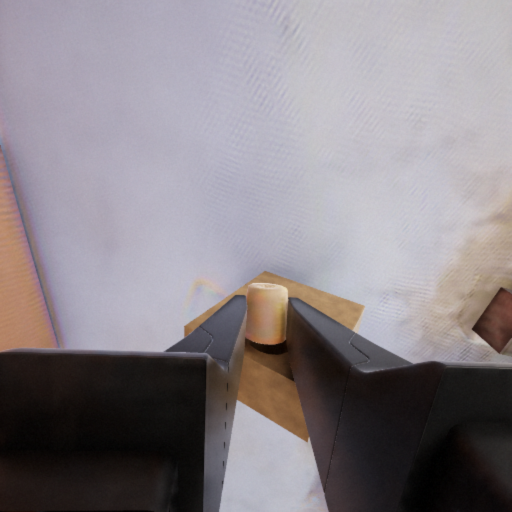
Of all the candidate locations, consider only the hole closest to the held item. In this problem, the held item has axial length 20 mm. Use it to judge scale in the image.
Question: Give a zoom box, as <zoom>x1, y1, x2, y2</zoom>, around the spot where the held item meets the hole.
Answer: <zoom>210, 260, 340, 390</zoom>
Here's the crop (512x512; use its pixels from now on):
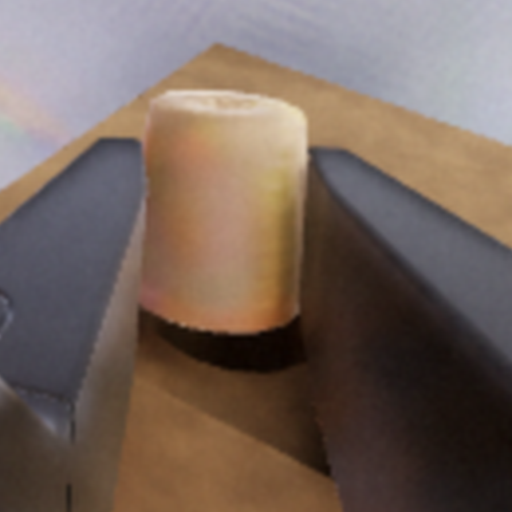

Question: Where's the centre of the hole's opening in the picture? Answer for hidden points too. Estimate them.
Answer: x=229, y=322

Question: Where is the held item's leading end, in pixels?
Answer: x=212, y=303

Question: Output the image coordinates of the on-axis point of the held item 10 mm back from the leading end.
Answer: x=219, y=203

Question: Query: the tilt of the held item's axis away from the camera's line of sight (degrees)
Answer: 65

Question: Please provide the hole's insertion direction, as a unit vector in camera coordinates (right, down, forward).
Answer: [-0.09, 0.91, 0.40]

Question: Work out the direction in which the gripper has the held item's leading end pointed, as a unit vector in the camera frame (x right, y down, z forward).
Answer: [-0.06, 0.98, 0.17]

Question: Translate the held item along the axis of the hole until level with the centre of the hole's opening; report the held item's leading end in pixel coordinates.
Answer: x=208, y=339

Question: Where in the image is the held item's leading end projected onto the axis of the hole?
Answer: x=234, y=286

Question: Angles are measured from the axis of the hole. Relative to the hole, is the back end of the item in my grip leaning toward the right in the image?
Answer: No

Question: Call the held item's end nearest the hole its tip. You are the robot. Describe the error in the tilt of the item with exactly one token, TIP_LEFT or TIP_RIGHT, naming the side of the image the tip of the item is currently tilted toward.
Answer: TIP_RIGHT

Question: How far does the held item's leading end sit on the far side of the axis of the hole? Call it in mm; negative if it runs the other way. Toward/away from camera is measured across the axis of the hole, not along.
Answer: -2.9

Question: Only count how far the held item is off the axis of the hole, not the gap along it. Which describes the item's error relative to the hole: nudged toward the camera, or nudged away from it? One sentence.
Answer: It's nudged toward the camera.

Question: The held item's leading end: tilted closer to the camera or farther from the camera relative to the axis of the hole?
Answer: Closer

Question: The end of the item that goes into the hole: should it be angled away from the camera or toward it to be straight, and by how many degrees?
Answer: Away from the camera, 14°

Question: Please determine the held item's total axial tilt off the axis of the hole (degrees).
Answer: 14
